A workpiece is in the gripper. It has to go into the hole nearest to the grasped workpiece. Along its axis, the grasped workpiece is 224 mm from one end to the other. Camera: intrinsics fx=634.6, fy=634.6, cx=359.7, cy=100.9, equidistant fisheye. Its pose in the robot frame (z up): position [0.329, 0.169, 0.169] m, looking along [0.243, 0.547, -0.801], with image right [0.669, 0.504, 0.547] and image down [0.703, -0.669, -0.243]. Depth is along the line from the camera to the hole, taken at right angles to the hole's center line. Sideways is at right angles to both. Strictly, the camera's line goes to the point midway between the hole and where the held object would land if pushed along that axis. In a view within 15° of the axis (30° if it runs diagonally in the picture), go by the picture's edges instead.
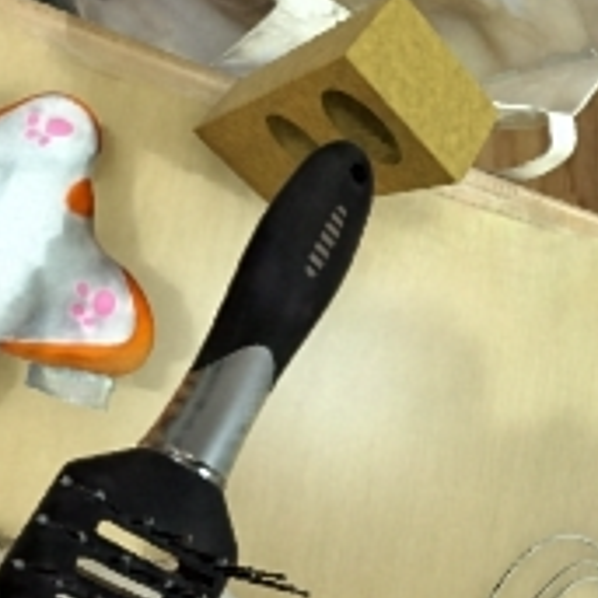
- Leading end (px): (358, 149)
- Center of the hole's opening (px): (360, 128)
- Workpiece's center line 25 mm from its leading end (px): (328, 205)
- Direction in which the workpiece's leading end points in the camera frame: [0.34, -0.60, 0.72]
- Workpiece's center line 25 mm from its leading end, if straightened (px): (315, 208)
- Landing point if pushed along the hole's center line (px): (366, 137)
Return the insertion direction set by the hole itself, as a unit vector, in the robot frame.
[0.00, 1.00, 0.00]
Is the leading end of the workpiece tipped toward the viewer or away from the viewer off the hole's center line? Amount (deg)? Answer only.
13° away
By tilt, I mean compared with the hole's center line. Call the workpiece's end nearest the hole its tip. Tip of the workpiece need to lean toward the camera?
Yes
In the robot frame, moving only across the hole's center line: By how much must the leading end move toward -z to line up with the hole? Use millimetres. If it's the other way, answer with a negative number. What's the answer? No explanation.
-1.0
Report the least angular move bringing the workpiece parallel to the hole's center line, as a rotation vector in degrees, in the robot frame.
[14, 0, -1]
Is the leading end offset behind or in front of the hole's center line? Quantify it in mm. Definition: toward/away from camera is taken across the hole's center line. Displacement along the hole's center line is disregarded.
2.1 mm behind
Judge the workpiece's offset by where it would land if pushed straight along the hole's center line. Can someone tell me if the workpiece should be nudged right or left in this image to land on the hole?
It should be nudged left.
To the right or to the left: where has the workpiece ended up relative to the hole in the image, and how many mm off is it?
To the right, 3.0 mm
